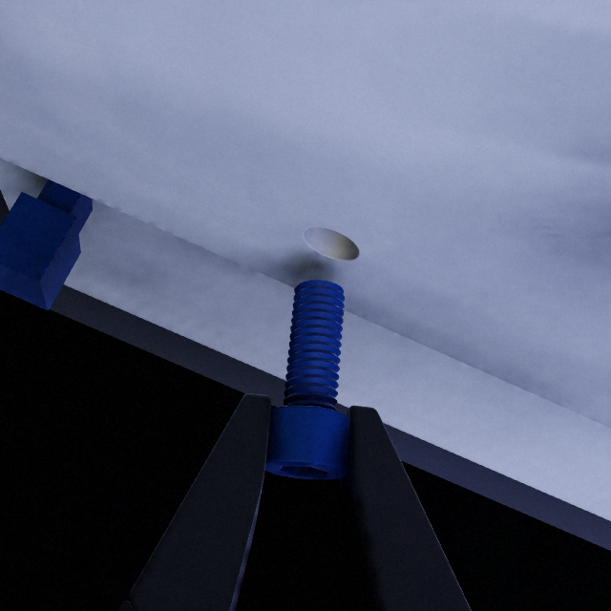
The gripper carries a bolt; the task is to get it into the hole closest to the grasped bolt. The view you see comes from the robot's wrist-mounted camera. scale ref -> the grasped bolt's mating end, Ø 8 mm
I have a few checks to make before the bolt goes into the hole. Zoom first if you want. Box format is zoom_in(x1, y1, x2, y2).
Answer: zoom_in(130, 200, 440, 510)
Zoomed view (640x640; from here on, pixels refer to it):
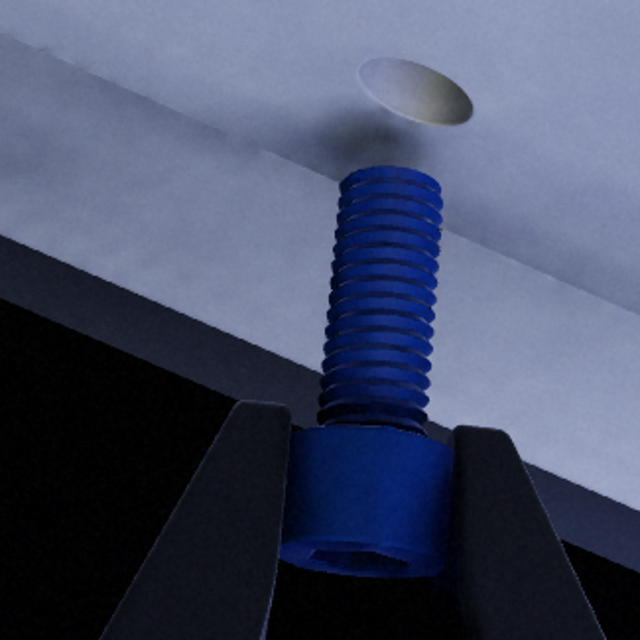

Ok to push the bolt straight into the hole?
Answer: No. Swing the bolt's rear end 15.5 degrees to the left and 2.7 degrees away from the viewer, pivoting on its leading end. Shift the bolt 1 mm to the left and 4 mm toward the viewer. Then push it straight in.
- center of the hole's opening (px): (414, 94)
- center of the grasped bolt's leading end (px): (392, 188)
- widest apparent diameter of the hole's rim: 118 px
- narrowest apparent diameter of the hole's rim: 54 px
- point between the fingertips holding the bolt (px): (384, 433)
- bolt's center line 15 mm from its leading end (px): (375, 375)
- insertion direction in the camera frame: [0.35, -0.86, 0.36]
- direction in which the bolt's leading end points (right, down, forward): [0.09, -0.91, 0.39]

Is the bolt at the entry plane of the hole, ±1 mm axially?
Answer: no
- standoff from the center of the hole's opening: 6 mm
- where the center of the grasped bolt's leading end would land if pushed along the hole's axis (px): (418, 122)
